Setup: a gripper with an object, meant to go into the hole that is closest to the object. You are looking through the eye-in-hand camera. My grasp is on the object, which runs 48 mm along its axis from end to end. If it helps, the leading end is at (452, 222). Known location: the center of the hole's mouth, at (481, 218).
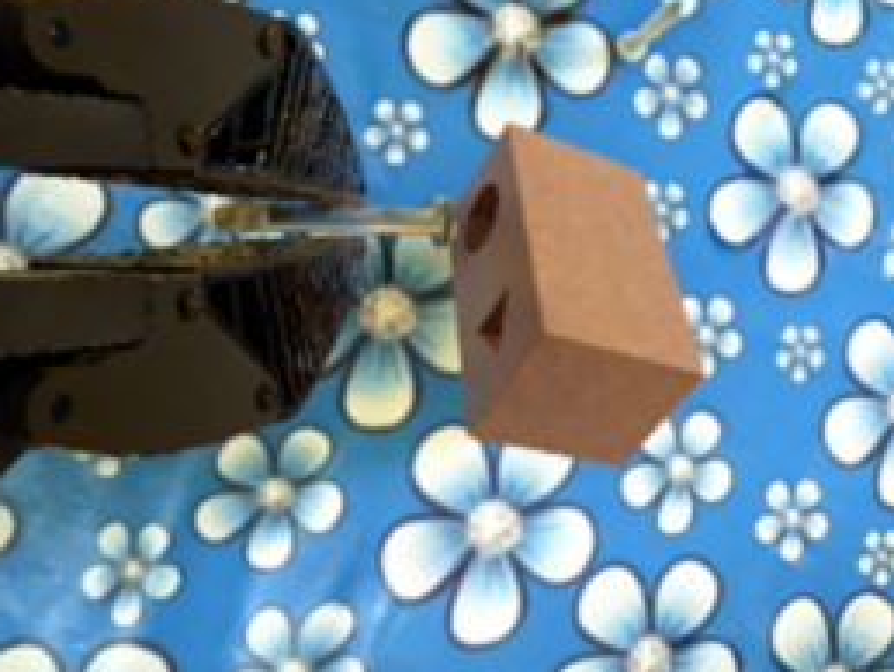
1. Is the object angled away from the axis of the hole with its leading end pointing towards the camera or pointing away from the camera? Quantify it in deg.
away, 3°
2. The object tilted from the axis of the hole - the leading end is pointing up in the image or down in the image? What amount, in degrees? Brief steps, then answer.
Leading end at (452, 222)
30 mm back along its center line: (310, 219)
If it were straight, that would be at (315, 179)
The difference has a component of 39.3 px down in the image
At about 4.93 px/mm, that's 39.3 / 4.93 = 8.0 mm
Its tail end leans asin(8.0 / 30) = 15° that way, so its leading end points up in the image
Answer: up, 15°
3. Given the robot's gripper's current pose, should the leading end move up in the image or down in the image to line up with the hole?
up
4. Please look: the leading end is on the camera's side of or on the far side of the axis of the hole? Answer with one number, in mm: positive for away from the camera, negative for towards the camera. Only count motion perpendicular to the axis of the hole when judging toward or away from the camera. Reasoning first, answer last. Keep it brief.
Leading end at (452, 222), hole at (481, 218)
Gap along the axis ≈ 3.0 mm
Pushed straight in, it lands at (465, 226)
Its miss has a component of 12.7 px away from the camera
Scale that way ≈ 1.59 px/mm
Offset = 12.7 / 1.59 = 8.0 mm
Answer: 8.0
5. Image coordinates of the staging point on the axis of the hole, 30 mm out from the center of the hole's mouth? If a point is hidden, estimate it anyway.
(343, 174)
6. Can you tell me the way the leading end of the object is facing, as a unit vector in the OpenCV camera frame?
[0.83, 0.00, 0.55]
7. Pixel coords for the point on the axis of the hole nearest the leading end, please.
(468, 214)
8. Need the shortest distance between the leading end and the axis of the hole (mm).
8.4 mm
